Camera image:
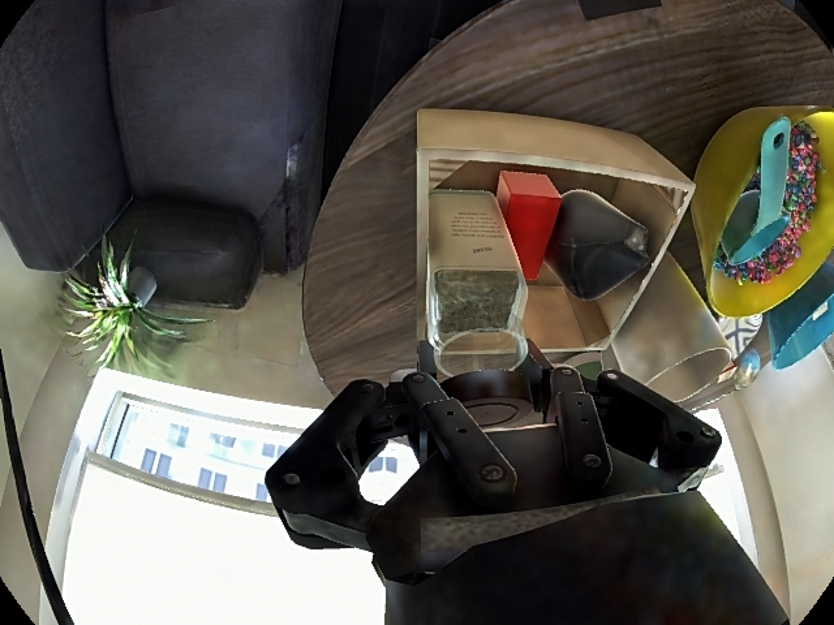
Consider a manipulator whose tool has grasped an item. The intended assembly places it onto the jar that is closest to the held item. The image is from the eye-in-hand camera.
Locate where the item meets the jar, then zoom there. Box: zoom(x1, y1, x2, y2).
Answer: zoom(370, 240, 560, 430)
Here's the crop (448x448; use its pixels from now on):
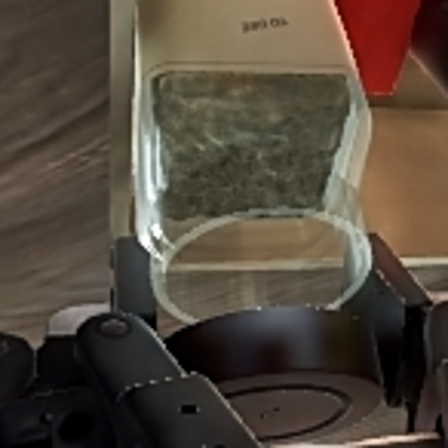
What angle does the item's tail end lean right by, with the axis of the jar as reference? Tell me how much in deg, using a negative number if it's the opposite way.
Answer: -1
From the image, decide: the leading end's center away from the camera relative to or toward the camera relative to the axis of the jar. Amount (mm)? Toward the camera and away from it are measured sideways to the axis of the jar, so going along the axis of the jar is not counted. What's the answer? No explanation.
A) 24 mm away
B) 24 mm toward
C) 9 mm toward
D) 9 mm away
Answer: A
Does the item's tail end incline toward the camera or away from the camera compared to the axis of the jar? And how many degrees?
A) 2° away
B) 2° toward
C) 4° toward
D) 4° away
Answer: D
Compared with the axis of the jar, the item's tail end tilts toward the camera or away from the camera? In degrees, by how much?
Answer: Away, 4°
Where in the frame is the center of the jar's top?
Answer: x=263, y=276
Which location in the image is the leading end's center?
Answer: x=262, y=356
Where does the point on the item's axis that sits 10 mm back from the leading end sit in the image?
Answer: x=267, y=404
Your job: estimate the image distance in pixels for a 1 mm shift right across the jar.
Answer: 5.8
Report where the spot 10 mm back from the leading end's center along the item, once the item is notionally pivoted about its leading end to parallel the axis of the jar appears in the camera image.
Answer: x=268, y=402
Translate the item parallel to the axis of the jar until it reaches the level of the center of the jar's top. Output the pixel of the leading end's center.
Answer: x=261, y=342
